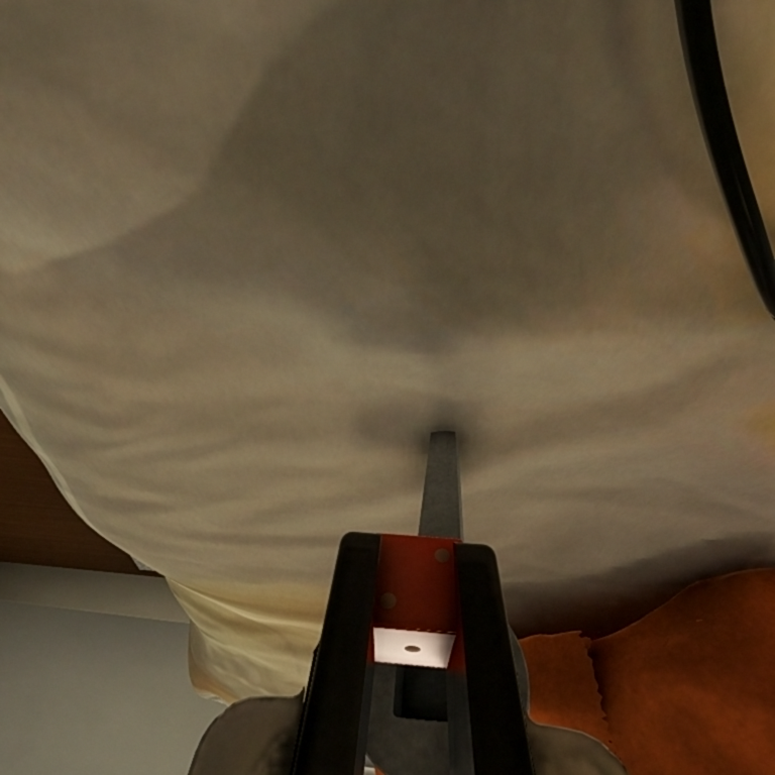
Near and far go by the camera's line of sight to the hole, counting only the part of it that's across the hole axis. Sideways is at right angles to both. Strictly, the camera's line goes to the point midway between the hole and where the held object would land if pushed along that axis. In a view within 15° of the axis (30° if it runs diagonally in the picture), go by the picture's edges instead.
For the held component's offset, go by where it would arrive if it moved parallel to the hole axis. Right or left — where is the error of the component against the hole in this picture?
Right
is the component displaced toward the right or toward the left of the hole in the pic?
toward the right
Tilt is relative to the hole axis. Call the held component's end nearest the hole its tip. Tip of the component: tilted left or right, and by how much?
Left by 11°
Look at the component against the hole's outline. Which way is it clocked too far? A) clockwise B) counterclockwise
B
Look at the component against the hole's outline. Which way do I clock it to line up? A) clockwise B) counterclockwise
A
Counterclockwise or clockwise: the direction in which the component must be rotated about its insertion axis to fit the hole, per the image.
clockwise
